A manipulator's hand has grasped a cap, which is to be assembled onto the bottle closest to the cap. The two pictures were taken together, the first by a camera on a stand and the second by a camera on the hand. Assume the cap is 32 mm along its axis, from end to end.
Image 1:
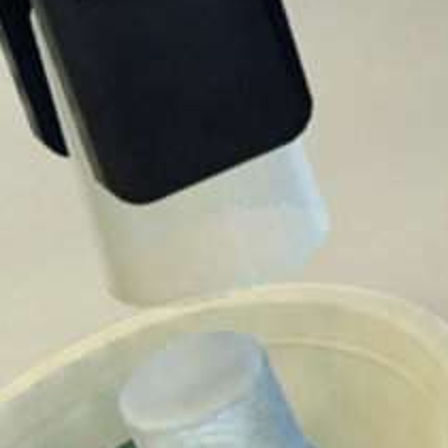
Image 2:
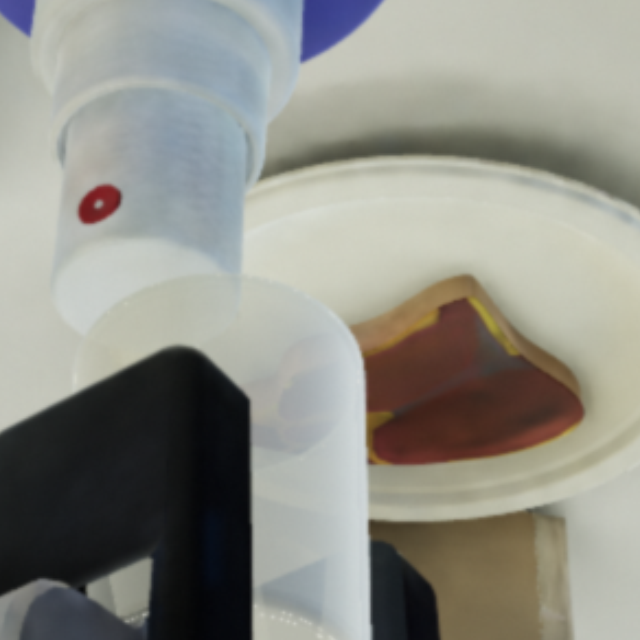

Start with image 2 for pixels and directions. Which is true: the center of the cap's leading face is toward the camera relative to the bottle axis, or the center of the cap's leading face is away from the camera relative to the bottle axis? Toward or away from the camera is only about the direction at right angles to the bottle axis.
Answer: Toward
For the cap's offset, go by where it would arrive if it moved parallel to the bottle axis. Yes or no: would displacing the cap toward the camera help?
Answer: No
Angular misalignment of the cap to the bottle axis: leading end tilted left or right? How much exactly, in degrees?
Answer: Left, 3°
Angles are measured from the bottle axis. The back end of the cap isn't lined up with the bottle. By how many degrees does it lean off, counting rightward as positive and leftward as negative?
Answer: +3°
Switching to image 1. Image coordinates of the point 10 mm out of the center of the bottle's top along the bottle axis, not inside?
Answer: (153, 304)
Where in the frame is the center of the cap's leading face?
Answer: (217, 254)
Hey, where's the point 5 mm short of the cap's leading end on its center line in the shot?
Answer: (204, 212)
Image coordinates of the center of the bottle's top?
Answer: (188, 375)
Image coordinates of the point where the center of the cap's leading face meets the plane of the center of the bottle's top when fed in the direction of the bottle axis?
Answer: (257, 339)
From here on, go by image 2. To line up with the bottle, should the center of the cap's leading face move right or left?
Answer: Left
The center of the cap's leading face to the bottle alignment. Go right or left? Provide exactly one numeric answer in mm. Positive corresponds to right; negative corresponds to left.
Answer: -6.9
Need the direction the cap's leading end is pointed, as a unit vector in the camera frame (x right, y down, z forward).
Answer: [0.00, -0.68, 0.74]
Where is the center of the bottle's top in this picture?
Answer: (144, 300)
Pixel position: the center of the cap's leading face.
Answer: (218, 380)
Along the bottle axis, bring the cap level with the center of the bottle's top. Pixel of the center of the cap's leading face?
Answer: (225, 272)
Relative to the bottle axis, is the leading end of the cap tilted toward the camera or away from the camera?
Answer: Away
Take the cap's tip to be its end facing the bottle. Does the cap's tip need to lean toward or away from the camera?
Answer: It needs to lean toward the camera.
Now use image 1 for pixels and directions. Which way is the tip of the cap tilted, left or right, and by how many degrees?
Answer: Left, 7 degrees
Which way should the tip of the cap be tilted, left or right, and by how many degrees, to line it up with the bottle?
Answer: Right, 7 degrees
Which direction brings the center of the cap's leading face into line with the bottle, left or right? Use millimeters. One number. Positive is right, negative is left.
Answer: -8.5
